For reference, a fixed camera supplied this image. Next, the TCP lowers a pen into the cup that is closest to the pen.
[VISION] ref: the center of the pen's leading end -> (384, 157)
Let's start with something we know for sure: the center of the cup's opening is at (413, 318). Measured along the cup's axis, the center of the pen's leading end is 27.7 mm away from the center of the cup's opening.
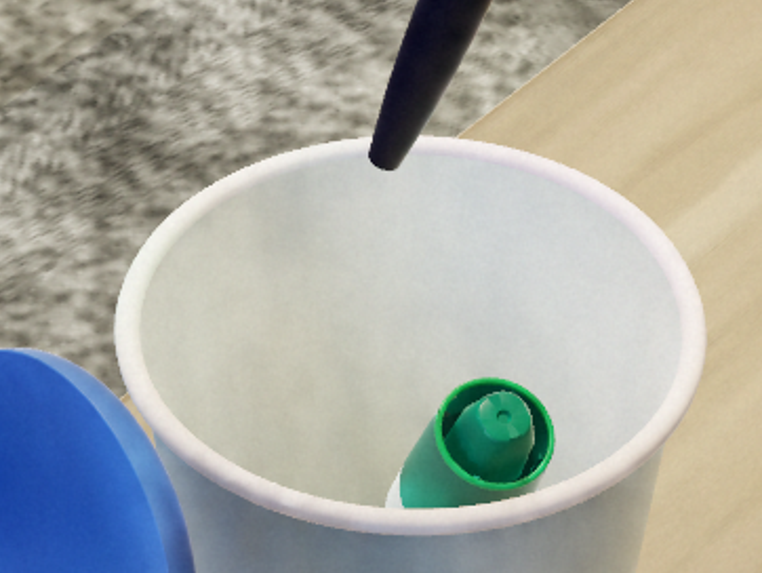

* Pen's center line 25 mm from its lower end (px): (435, 42)
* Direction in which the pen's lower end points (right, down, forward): [-0.31, 0.63, 0.71]
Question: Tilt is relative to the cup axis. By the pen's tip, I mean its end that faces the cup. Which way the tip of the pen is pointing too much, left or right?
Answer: It points too much to the left.
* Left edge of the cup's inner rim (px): (136, 312)
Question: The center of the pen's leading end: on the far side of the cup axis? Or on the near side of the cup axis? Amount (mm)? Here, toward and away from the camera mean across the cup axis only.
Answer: Far side, 3.8 mm
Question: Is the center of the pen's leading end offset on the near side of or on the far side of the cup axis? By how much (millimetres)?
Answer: Far side, 3.8 mm
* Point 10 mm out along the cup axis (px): (414, 267)
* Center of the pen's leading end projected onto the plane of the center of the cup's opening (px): (381, 301)
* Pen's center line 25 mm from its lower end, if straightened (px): (387, 20)
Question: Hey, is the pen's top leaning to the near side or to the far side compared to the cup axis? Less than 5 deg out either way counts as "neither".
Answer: Near side
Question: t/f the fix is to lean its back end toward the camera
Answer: false
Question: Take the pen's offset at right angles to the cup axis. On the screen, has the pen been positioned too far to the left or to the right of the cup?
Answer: It has been positioned too far to the left.
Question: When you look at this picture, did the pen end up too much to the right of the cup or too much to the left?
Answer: left
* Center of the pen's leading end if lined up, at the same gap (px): (417, 174)
